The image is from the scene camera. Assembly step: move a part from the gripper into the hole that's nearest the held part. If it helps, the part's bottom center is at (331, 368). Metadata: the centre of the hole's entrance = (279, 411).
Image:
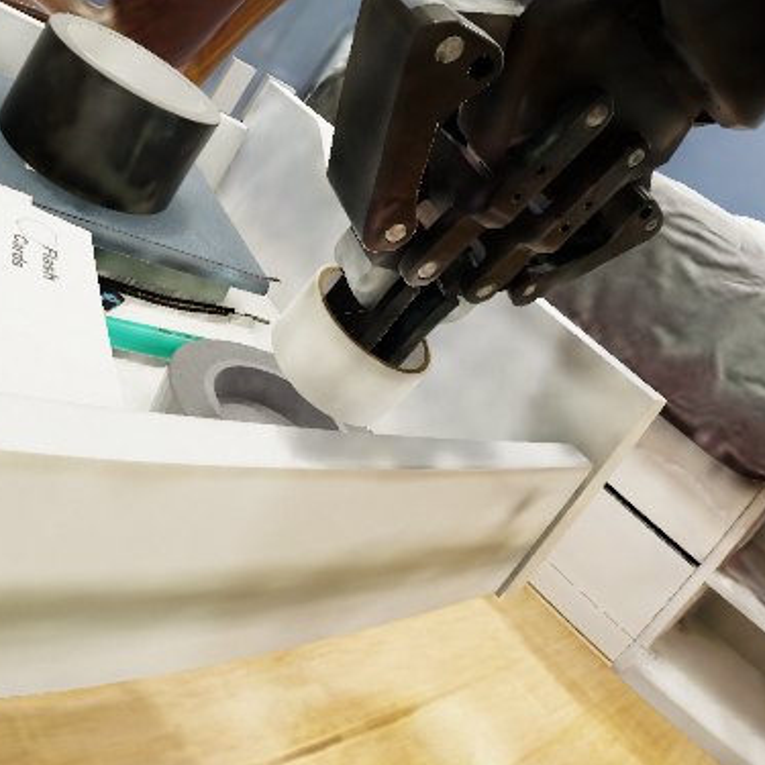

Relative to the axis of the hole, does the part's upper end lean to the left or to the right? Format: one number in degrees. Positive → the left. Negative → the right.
-9
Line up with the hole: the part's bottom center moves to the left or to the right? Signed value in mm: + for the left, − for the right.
7.7
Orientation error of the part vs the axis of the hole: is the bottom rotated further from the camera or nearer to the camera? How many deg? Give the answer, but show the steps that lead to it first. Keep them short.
If it were straight, the part would be seen about 68° from end-on
It's seen about 60° from end-on
Its upper end leans 68 - 60 = 8° nearer to the camera, so its bottom points further from the camera
Final answer: Further, 8°
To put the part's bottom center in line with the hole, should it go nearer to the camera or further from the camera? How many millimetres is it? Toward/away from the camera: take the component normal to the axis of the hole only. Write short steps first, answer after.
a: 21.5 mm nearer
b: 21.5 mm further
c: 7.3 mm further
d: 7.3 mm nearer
Bottom at (331, 368), hole at (279, 411)
Gap along the axis ≈ 26.1 mm
Pushed straight in, it lands at (294, 432)
Its miss has a component of 10.4 px nearer to the camera
Scale that way ≈ 1.42 px/mm
Offset = 10.4 / 1.42 = 7.3 mm
Final answer: c
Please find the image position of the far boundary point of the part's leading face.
(348, 339)
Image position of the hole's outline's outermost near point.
(260, 443)
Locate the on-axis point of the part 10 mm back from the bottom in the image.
(349, 346)
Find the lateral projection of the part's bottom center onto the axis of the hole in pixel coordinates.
(314, 347)
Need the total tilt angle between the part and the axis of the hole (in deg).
13°
